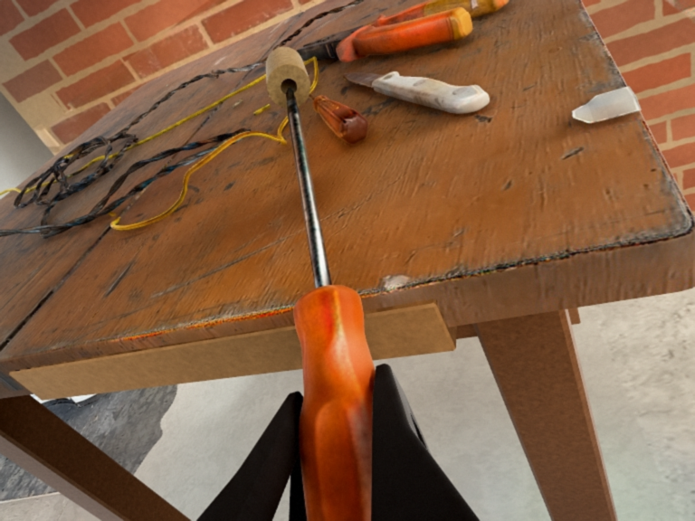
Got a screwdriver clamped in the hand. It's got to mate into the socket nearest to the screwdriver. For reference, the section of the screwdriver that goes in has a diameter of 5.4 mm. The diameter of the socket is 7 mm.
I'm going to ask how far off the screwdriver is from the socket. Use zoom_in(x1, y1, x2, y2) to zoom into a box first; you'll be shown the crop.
zoom_in(240, 40, 340, 140)
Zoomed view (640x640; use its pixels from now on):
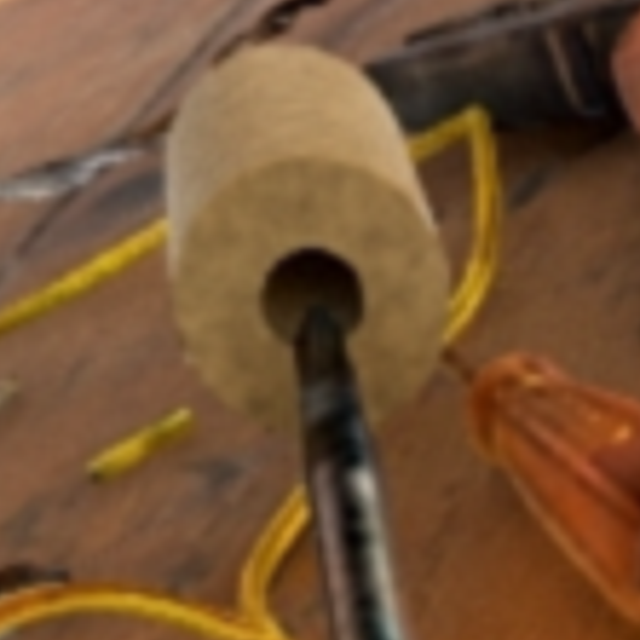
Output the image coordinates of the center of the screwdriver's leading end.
(316,309)
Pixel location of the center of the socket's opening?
(313,300)
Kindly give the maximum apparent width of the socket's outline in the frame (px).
107 px
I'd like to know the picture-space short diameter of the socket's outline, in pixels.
103 px
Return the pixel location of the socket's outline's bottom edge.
(316,353)
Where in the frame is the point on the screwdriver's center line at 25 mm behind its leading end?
(359,554)
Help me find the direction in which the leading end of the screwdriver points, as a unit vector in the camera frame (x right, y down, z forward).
[-0.17, -0.81, 0.56]
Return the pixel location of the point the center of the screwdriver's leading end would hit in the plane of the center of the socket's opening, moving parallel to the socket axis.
(315,303)
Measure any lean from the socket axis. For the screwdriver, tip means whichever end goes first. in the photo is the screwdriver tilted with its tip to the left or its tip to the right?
left
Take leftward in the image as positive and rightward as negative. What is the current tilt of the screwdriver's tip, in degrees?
2°
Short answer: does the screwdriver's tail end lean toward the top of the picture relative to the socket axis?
no
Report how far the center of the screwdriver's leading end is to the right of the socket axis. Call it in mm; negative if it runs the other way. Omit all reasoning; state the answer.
0.2
